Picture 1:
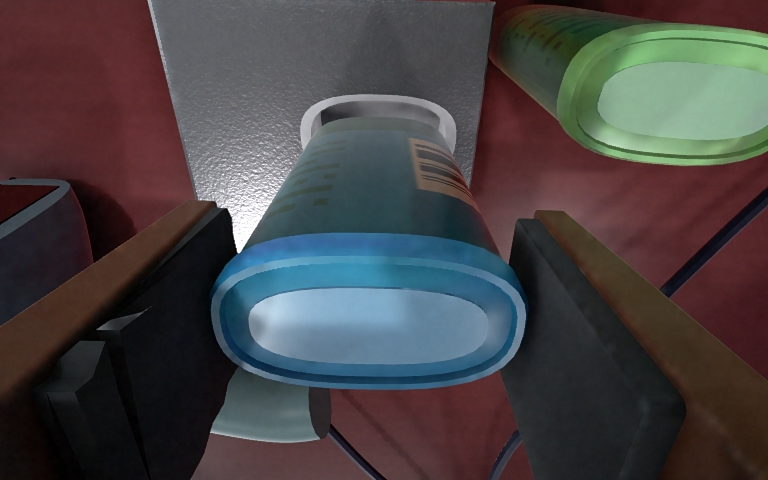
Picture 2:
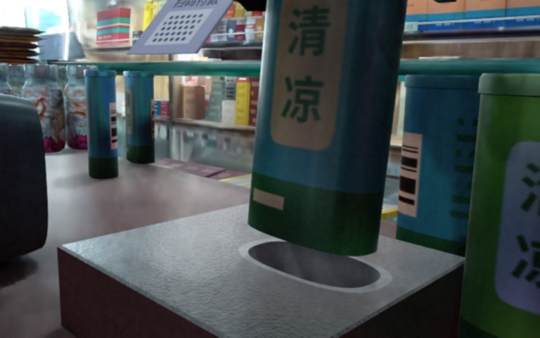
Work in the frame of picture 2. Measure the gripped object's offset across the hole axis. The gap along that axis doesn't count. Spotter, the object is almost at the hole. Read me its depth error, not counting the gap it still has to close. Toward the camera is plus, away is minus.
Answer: +2 mm

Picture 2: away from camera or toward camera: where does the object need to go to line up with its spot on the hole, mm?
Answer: away from camera, 2 mm

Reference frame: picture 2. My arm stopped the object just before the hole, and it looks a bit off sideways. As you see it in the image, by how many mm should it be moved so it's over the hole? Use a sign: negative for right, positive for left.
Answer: -1 mm

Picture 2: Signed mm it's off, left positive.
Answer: 1 mm

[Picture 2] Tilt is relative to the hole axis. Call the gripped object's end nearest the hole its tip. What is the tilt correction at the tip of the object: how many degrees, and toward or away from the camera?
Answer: 3° away from the camera

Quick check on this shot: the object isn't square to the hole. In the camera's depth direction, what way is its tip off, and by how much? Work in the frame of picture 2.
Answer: Toward the camera, 3°

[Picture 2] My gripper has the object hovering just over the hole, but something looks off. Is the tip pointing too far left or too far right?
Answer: Too far left.

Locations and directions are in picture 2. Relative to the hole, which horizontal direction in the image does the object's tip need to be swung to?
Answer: Right

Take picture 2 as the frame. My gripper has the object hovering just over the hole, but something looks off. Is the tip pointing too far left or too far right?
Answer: Too far left.
